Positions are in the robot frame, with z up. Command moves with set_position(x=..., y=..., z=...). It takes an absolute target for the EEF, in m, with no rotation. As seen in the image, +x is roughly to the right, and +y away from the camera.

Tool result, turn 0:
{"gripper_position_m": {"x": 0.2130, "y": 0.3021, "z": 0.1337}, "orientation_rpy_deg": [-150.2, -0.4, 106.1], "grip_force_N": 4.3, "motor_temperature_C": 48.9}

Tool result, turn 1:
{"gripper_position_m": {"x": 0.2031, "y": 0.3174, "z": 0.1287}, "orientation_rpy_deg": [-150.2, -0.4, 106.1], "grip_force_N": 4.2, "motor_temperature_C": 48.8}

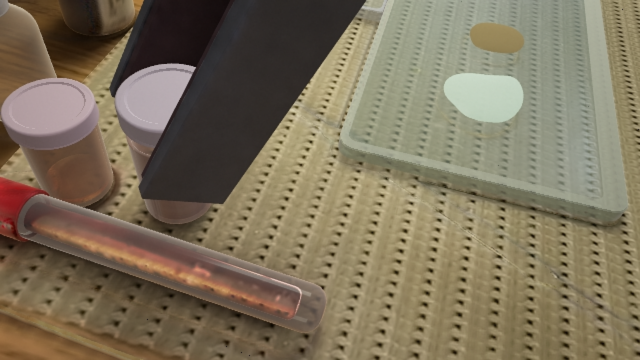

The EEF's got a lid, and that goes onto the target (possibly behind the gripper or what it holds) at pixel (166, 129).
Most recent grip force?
4.2 N
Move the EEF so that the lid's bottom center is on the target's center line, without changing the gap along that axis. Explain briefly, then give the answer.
Now at {"x": 0.2031, "y": 0.3174, "z": 0.1287}
Move by {"x": -0.0037, "y": 0.0118, "z": 0.0000}
x: 0.2031 - 0.0037 = 0.1994
y: 0.3174 + 0.0118 = 0.3292
z: 0.1287 + 0.0000 = 0.1287
Answer: set_position(x=0.1994, y=0.3292, z=0.1287)
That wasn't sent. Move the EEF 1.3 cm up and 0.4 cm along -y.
set_position(x=0.2031, y=0.3134, z=0.1417)
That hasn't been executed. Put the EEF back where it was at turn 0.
set_position(x=0.2130, y=0.3021, z=0.1337)
